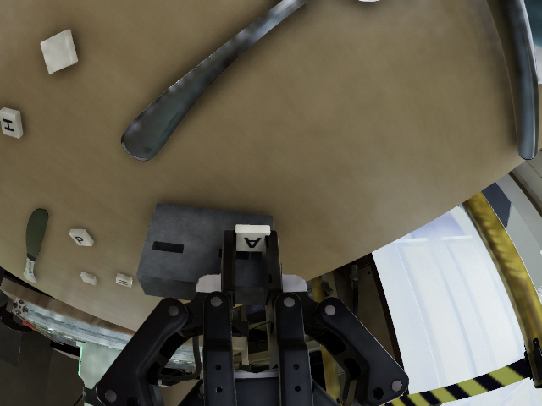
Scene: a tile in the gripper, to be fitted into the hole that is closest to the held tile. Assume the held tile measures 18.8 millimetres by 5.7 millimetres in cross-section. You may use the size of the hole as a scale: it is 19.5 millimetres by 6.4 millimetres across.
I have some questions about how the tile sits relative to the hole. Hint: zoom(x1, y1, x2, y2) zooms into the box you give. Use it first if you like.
zoom(200, 190, 310, 300)
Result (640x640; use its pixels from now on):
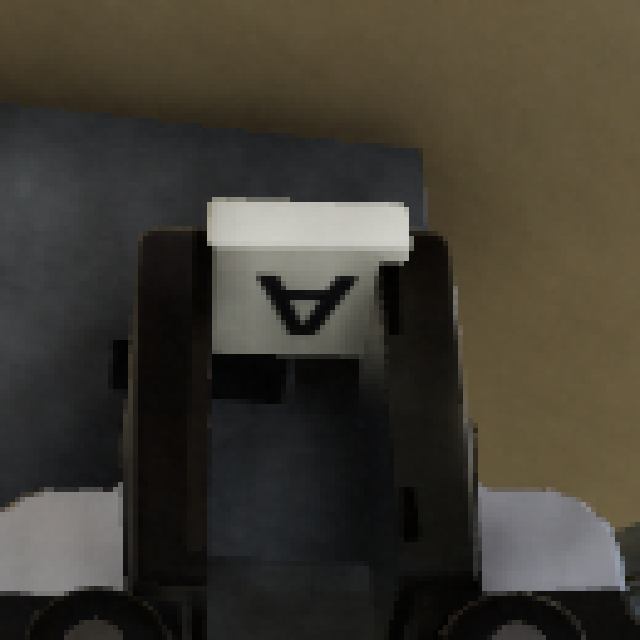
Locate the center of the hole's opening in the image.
(202, 372)
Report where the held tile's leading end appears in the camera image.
(298, 335)
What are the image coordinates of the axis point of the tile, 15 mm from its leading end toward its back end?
(306, 246)
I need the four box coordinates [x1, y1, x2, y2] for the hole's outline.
[108, 338, 294, 405]
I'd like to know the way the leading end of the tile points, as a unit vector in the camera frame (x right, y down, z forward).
[-0.11, 0.70, 0.71]
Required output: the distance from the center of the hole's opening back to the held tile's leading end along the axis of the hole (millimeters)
7.1 mm
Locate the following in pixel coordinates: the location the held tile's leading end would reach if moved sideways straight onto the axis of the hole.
(209, 335)
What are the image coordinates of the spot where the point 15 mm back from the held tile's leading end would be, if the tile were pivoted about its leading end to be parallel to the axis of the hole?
(324, 248)
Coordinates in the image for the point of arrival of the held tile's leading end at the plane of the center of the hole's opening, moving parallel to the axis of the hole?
(287, 371)
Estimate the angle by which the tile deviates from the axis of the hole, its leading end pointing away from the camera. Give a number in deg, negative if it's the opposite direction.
1.2
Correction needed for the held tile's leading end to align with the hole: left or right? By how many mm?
Left, 8.8 mm
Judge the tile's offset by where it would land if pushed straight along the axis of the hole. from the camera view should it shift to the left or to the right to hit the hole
to the left
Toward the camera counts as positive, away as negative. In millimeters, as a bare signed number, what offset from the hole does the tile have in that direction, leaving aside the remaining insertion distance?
-2.7
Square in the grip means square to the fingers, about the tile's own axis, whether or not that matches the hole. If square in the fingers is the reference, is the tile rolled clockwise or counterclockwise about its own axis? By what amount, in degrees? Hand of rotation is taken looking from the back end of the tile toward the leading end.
Clockwise, 0.3°
